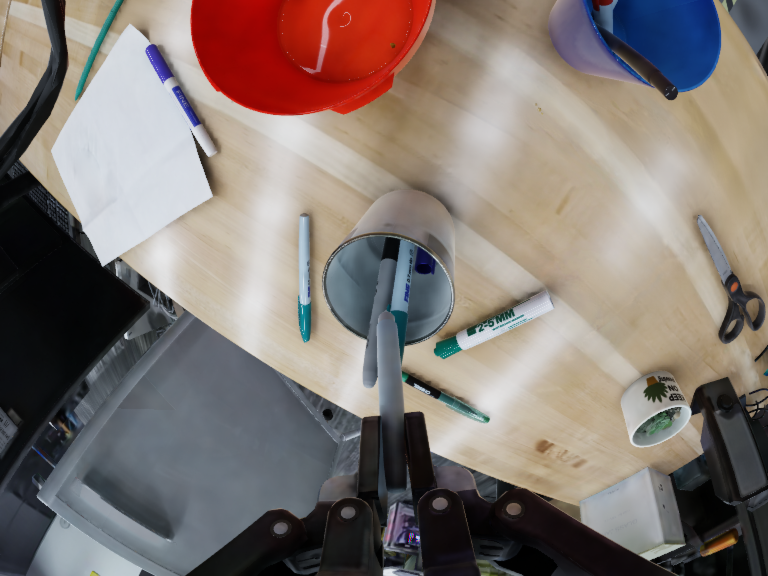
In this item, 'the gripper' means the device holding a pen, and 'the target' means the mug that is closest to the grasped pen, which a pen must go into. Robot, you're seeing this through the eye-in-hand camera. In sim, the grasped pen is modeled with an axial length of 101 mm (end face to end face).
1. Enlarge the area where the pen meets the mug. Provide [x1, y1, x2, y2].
[300, 210, 510, 420]
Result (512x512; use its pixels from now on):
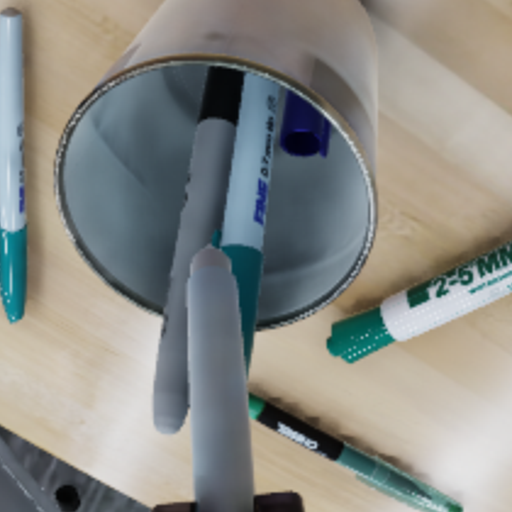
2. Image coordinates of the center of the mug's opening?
(210, 211)
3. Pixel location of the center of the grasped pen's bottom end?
(209, 244)
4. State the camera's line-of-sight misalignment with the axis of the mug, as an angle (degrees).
36 degrees
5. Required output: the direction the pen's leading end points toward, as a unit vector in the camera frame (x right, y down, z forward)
[-0.03, -0.52, 0.85]
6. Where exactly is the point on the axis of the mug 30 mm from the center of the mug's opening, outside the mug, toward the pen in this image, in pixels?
(180, 296)
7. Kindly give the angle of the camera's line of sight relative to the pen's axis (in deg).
36 degrees
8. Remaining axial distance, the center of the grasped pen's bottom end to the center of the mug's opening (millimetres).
6 mm
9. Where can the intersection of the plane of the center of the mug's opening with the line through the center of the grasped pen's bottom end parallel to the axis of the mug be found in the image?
(214, 229)
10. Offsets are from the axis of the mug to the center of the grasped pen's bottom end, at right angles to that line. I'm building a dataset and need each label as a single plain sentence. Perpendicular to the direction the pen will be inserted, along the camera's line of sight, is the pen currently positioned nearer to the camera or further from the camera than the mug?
It is positioned further from the camera.
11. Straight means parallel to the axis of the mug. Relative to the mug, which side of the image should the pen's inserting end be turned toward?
Right
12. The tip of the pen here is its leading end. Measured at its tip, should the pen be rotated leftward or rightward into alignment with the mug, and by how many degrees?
Rightward, 12°
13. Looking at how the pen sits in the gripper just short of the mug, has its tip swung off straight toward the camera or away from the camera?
Its tip has swung 5° away from the camera.
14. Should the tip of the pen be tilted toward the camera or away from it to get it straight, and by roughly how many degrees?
Toward the camera, 5°
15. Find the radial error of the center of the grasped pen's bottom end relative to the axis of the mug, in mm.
5 mm
